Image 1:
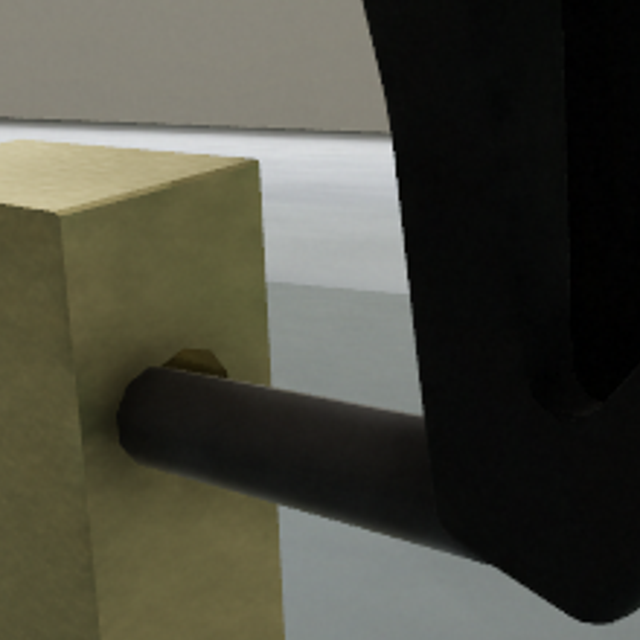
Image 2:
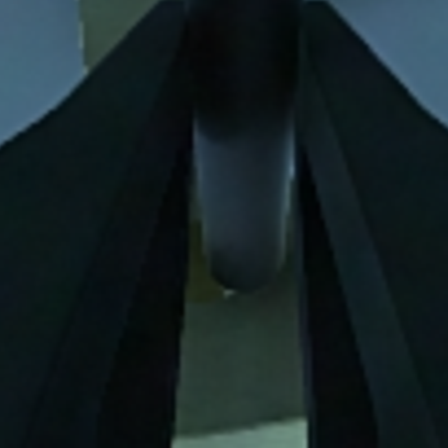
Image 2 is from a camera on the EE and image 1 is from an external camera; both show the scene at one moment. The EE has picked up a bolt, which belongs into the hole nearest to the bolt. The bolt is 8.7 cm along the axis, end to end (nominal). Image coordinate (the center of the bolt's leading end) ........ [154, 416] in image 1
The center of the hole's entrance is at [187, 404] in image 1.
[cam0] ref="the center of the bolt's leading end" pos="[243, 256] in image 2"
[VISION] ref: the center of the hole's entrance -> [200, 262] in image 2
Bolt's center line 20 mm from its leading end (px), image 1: [299, 450]
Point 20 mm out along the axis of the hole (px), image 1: [329, 449]
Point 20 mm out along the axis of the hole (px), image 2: [196, 191]
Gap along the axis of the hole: 1.4 mm
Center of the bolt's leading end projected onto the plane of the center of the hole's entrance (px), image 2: [243, 260]
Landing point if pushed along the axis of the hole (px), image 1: [146, 413]

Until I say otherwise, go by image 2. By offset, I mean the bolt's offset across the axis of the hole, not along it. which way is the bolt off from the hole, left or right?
right

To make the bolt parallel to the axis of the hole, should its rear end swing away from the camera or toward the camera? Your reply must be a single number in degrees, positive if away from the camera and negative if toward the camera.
+4

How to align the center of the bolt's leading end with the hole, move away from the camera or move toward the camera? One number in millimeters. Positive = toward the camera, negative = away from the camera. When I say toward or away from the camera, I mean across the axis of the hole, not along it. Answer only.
+0.1

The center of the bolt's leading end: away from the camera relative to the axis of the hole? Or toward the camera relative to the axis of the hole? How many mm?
Away, 0.1 mm
